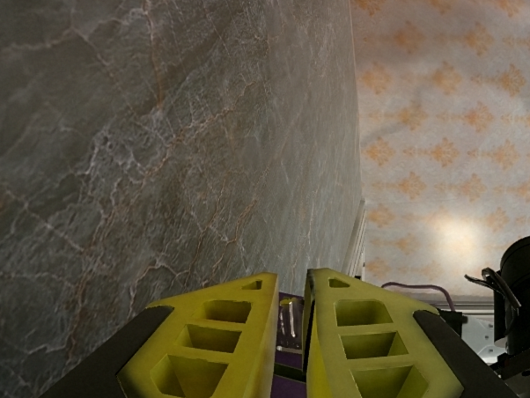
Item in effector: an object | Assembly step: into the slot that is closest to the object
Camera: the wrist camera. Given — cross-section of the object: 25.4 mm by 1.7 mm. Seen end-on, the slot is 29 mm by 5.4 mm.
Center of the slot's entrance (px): (282, 370)
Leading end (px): (295, 352)
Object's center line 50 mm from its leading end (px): (293, 301)
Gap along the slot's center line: 12.5 mm
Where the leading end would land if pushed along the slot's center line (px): (298, 368)
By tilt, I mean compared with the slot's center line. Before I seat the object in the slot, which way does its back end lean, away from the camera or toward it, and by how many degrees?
Toward the camera, by 19 degrees.
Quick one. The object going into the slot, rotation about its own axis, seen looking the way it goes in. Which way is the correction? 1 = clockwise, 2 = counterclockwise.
1
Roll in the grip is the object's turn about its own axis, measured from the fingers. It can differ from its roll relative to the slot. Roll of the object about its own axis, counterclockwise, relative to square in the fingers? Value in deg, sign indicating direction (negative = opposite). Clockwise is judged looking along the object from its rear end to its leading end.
-9
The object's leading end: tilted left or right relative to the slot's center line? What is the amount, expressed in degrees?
Left, 2 degrees
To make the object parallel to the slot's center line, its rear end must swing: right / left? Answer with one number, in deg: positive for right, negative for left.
-2
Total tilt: 19 degrees
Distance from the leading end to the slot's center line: 6.7 mm
